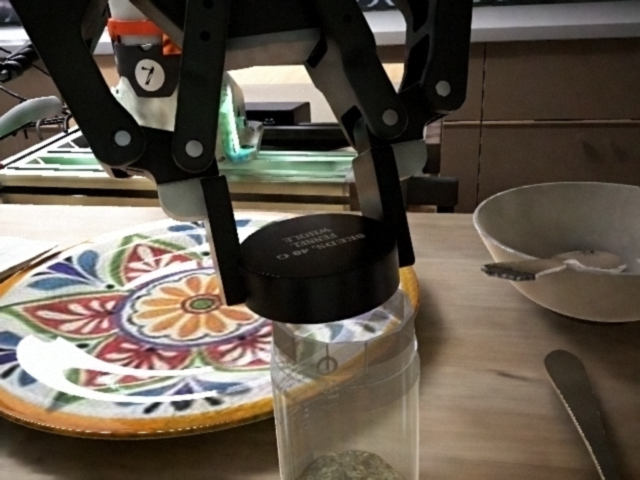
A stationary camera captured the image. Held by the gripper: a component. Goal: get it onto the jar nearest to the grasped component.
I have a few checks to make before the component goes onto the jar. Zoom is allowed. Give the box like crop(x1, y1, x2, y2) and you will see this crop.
crop(150, 150, 440, 440)
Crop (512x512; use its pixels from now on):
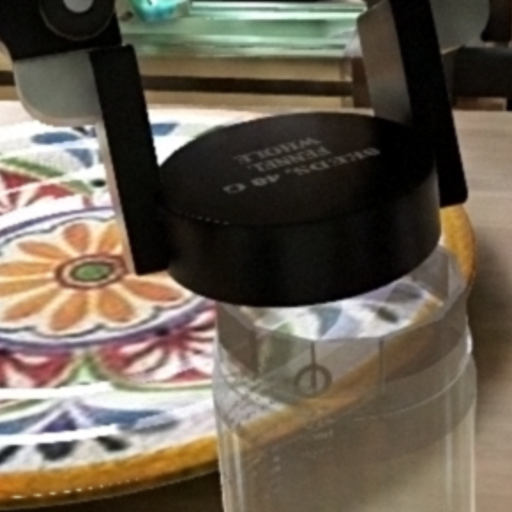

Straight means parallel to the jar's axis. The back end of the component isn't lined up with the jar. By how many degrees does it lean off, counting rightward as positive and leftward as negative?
-3.0°

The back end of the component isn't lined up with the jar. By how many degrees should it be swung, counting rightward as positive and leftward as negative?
+3.0°

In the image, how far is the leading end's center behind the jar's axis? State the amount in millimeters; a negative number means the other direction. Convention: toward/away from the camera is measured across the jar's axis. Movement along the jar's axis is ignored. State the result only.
+6.4

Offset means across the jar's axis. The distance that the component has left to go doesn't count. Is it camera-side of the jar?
No.
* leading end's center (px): [300, 235]
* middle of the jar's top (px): [339, 276]
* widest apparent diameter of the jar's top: 250 px
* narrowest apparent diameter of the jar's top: 123 px
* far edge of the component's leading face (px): [299, 178]
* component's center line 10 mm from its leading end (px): [294, 181]
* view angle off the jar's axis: 60.8 degrees
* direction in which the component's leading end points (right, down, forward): [0.10, 0.92, 0.39]
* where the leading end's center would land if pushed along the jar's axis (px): [301, 259]
